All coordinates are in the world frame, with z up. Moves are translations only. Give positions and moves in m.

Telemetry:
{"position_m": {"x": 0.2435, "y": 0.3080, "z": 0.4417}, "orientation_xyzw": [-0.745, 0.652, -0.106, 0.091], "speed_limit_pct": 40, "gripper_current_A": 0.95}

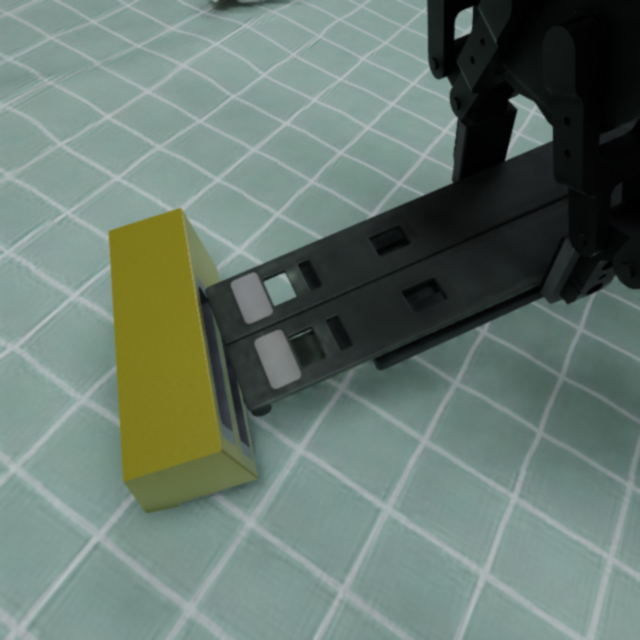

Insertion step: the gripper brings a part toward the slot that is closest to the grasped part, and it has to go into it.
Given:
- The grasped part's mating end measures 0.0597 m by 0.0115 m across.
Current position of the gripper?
{"x": 0.2435, "y": 0.3080, "z": 0.4417}
